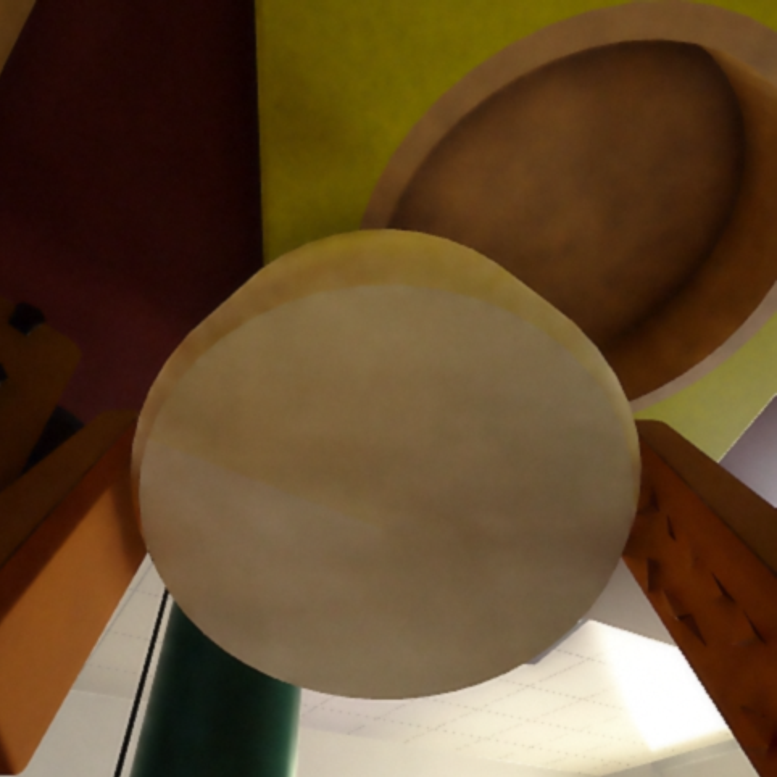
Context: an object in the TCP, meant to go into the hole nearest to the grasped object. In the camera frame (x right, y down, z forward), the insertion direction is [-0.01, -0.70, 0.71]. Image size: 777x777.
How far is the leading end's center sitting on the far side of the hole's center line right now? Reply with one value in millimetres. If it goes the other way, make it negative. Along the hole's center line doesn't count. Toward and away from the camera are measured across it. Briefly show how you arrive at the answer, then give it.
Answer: Leading end at (380,426), hole at (577,279)
Gap along the axis ≈ 11.0 mm
Pushed straight in, it lands at (378,374)
Its miss has a component of 36.4 px further from the camera
Scale that way ≈ 5.65 px/mm
Offset = 36.4 / 5.65 = 6.4 mm
So: +6.4

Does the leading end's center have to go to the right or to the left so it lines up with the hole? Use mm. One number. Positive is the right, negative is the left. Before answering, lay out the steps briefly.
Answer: Leading end at (380,426), hole at (577,279)
Gap along the axis ≈ 11.0 mm
Pushed straight in, it lands at (378,374)
Its miss has a component of 215.7 px to the left
Scale that way ≈ 7.29 px/mm
Offset = 215.7 / 7.29 = 29.6 mm
So: +29.6

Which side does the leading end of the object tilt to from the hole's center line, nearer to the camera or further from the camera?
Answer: further

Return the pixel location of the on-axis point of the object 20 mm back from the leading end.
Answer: (383,510)

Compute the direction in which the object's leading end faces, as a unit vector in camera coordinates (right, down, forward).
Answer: [0.01, -0.40, 0.91]

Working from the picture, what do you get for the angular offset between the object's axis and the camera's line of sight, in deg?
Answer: 25°

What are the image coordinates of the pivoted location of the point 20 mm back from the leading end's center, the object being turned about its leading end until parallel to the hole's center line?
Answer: (387,557)

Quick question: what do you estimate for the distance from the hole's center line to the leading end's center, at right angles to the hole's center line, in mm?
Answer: 30.3 mm
